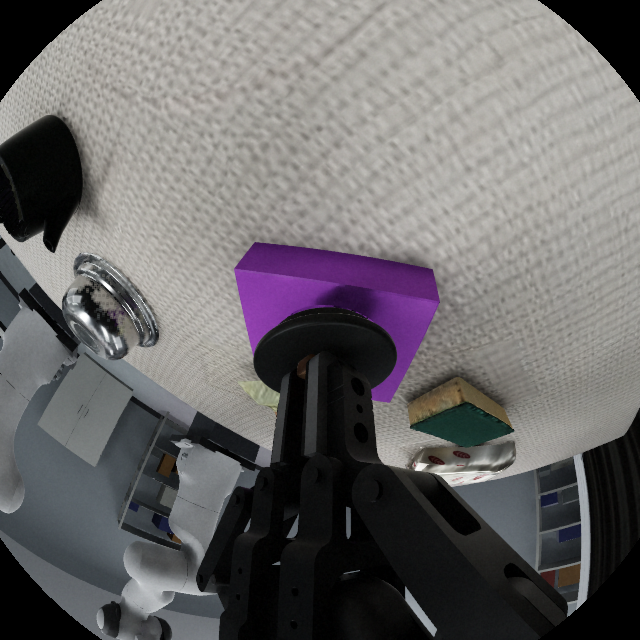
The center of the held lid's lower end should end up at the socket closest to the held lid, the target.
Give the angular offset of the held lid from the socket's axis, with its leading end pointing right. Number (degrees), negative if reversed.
-14
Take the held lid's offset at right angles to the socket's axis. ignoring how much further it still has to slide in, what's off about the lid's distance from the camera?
it's too close
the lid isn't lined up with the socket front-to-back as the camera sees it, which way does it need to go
back, away from the camera
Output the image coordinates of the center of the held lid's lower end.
[324, 346]
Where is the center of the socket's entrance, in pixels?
[332, 346]
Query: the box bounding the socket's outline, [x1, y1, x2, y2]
[279, 305, 387, 377]
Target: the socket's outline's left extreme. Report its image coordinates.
[279, 334]
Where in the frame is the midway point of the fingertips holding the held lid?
[321, 388]
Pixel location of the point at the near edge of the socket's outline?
[342, 307]
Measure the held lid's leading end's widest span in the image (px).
110 px
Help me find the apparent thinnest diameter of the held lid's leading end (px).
68 px
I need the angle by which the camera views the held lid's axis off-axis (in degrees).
52°
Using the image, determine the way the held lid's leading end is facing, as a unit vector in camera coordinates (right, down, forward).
[-0.04, -0.73, 0.68]
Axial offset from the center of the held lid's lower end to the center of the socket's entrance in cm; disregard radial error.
2.2 cm
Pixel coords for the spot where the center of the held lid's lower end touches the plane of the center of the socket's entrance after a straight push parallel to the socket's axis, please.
[332, 312]
